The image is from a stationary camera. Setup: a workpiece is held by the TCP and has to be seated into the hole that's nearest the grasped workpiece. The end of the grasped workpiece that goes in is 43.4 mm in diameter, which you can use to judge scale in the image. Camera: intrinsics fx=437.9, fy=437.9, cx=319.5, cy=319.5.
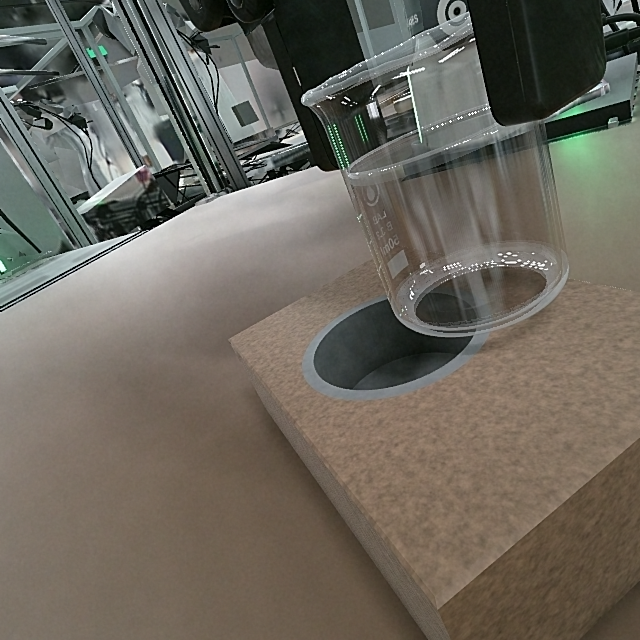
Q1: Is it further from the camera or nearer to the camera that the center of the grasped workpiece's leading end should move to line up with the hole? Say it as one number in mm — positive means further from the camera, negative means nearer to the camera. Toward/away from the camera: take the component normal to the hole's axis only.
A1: 1.6

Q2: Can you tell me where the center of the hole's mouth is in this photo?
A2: (390, 335)

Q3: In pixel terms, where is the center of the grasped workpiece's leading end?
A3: (477, 297)

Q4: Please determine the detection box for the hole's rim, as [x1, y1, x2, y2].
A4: [313, 292, 477, 389]

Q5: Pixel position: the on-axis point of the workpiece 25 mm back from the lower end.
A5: (452, 207)

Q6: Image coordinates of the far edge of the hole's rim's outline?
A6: (386, 299)

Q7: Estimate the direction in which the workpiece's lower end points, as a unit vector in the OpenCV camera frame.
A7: [0.38, 0.83, 0.40]

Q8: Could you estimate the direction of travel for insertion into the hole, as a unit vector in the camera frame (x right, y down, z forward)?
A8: [0.36, 0.83, 0.42]

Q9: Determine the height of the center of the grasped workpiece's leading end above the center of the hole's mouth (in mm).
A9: 4.9 mm

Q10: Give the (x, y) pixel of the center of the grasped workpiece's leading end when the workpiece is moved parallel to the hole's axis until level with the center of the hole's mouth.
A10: (481, 313)
